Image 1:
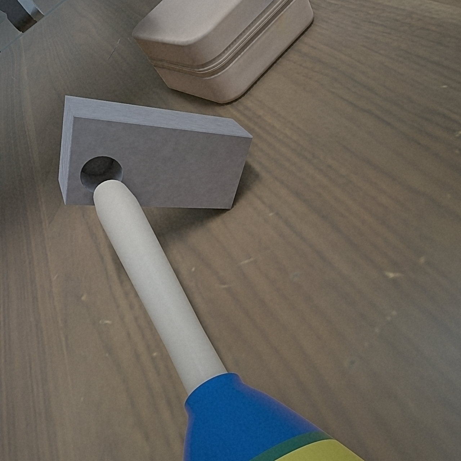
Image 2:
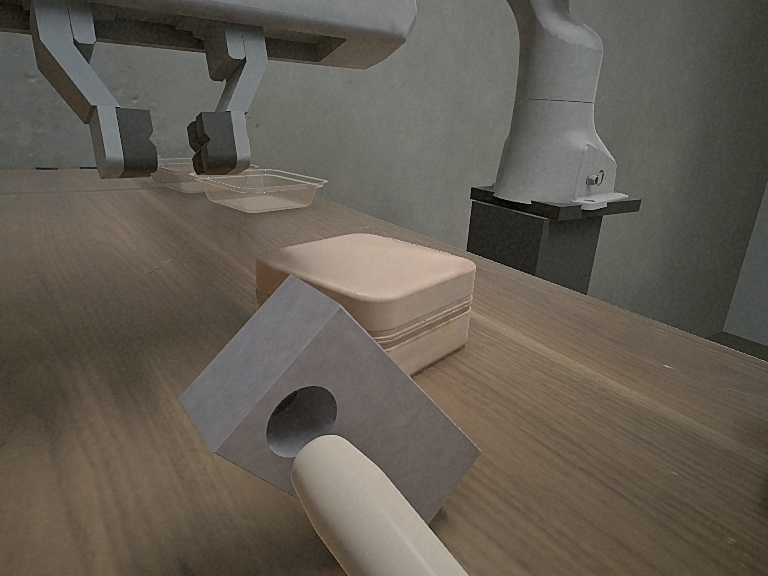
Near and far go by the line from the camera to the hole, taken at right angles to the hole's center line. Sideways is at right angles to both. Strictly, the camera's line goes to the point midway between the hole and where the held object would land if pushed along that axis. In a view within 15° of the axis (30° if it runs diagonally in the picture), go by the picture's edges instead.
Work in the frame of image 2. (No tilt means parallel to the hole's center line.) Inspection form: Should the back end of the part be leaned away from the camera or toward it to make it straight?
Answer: The back end should be leaned 5° toward the camera.

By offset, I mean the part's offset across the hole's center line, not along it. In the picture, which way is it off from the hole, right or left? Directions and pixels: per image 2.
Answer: left

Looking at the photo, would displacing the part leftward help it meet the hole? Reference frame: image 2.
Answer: No

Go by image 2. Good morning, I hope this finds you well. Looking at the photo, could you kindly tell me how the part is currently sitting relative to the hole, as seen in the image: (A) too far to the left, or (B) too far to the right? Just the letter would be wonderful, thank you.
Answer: A

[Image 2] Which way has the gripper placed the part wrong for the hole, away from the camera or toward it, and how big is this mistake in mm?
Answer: Away from the camera, 2 mm.
